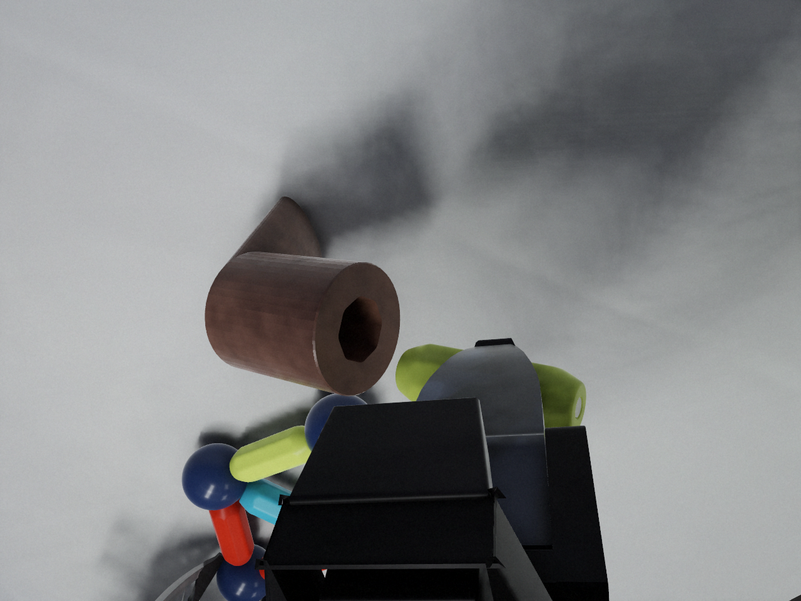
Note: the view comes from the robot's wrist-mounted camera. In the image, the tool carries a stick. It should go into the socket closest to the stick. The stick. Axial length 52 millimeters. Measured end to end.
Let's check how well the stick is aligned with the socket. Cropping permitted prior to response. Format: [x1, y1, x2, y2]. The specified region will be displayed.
[210, 170, 620, 580]
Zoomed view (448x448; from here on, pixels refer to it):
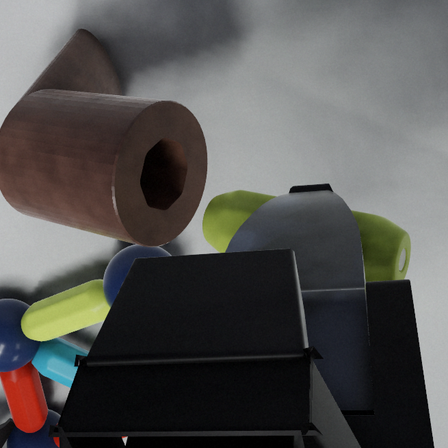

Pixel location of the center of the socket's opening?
(164, 174)

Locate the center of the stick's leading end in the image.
(214, 219)

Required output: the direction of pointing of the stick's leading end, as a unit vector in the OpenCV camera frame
[-0.84, -0.12, 0.53]

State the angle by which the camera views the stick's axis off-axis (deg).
60 deg

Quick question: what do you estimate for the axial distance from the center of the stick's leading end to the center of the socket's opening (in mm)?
18.6 mm

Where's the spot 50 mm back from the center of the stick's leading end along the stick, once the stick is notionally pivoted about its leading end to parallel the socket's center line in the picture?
(390, 256)

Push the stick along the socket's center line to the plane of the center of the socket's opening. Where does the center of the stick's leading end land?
(162, 207)

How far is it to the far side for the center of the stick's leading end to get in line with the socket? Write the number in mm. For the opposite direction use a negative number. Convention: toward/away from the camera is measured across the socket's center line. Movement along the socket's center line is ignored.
-1.9

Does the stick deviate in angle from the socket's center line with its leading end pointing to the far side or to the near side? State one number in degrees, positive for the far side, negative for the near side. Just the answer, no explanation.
-4

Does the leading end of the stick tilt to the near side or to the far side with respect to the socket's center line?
Near side

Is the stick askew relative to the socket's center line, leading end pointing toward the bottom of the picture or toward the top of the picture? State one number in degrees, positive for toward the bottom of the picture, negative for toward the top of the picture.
0

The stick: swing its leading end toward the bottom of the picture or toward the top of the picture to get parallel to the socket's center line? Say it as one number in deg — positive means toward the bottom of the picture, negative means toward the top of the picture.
0
